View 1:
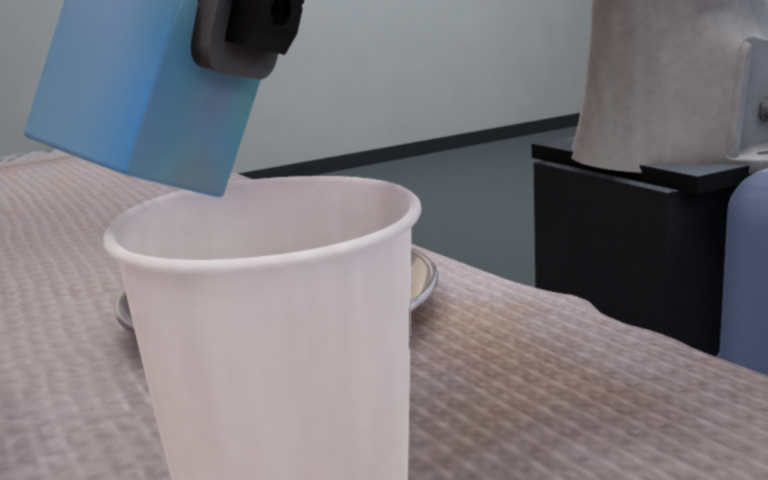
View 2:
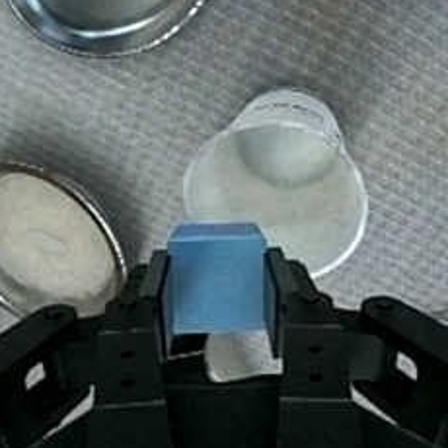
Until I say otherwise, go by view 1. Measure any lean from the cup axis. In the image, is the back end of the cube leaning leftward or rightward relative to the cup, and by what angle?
Rightward, 25°
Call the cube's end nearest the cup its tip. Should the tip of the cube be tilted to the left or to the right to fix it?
The tip should be tilted to the right.
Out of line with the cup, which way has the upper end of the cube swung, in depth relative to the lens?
Away from the lens
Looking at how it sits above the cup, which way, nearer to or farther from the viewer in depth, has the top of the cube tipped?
Away from the viewer
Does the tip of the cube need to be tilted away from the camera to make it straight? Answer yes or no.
yes
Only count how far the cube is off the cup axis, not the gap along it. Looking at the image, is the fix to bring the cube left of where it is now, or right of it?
The fix is to bring it right.
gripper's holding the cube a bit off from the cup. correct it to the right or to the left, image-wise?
to the right
